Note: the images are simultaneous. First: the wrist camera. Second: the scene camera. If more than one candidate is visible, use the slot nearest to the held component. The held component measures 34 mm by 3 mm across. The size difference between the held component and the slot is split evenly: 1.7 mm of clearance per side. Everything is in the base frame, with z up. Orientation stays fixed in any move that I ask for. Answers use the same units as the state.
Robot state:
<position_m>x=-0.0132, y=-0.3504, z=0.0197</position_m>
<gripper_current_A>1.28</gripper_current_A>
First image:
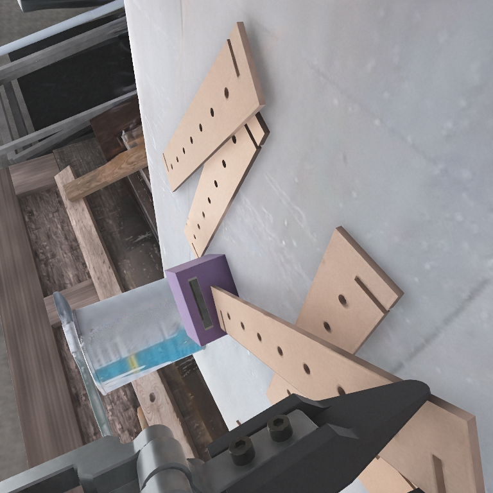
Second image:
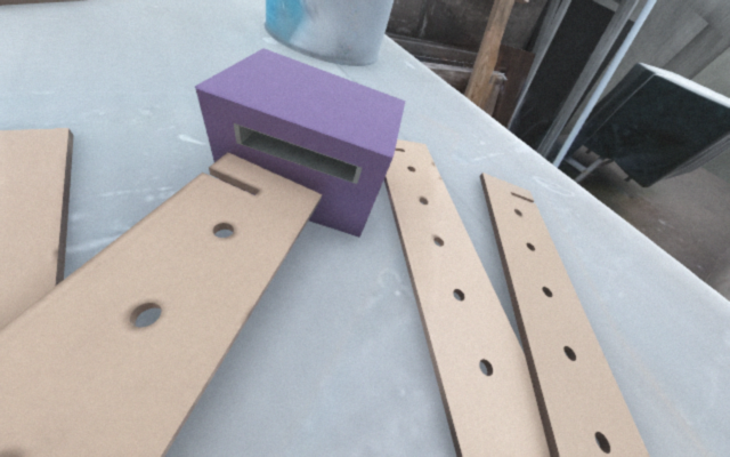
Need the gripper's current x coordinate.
-0.0132
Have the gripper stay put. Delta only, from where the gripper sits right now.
x=0.0000, y=0.0000, z=0.0000
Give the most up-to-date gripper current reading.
1.28 A
